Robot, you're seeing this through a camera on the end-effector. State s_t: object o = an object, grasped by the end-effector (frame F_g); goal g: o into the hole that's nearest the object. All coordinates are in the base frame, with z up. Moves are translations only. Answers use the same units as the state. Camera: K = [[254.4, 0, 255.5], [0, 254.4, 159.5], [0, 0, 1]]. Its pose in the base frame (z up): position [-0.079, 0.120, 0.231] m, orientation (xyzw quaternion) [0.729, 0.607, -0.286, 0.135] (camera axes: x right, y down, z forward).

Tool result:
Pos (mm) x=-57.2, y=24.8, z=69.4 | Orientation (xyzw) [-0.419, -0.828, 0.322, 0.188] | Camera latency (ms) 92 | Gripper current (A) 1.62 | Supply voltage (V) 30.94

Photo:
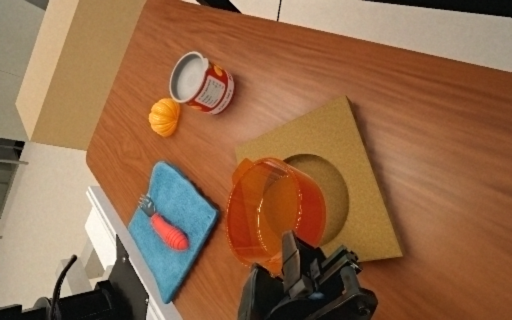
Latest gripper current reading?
1.62 A
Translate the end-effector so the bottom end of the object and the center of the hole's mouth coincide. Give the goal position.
x=-70.9, y=33.6, z=56.3
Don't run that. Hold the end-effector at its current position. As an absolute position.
x=-57.2, y=24.8, z=69.4
